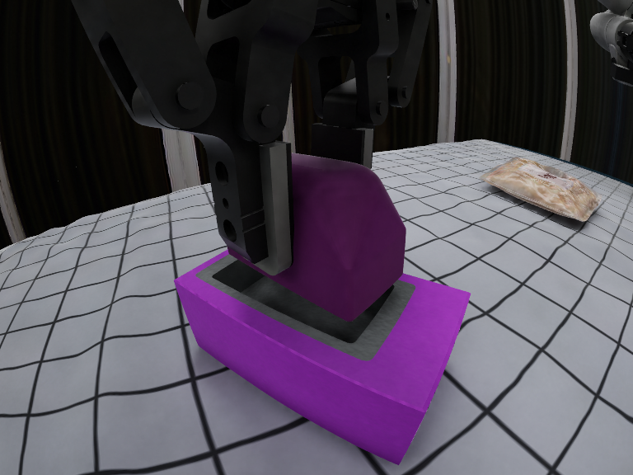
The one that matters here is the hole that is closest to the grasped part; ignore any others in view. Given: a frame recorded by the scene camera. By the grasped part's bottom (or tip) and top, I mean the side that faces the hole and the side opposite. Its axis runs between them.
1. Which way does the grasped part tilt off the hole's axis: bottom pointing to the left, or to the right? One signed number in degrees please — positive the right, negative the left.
0
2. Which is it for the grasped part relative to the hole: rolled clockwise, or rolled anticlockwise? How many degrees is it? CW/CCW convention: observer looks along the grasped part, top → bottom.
8 deg clockwise
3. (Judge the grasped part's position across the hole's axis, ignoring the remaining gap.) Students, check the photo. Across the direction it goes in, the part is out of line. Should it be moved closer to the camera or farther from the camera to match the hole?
Closer
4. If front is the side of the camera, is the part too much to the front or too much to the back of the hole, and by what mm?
Too much to the back, 1 mm.
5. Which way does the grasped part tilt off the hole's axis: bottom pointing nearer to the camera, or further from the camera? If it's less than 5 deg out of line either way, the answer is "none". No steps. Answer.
none
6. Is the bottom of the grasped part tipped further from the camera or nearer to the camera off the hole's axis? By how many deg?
1 deg nearer
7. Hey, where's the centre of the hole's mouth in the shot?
(297, 282)
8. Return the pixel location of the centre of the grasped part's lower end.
(308, 263)
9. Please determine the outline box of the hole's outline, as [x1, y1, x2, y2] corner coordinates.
[209, 243, 397, 345]
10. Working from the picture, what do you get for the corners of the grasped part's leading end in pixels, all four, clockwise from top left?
(226, 254), (283, 228), (405, 274), (350, 324)
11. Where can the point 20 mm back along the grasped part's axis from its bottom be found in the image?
(304, 212)
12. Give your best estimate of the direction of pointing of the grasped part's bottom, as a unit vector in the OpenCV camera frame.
[0.05, 0.90, 0.44]
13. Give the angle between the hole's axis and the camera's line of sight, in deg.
55
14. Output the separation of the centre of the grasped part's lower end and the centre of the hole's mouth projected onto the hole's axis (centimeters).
0.7
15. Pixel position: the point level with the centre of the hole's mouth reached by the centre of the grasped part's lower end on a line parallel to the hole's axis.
(309, 279)
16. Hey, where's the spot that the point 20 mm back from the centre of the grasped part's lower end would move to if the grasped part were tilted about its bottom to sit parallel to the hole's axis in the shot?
(304, 212)
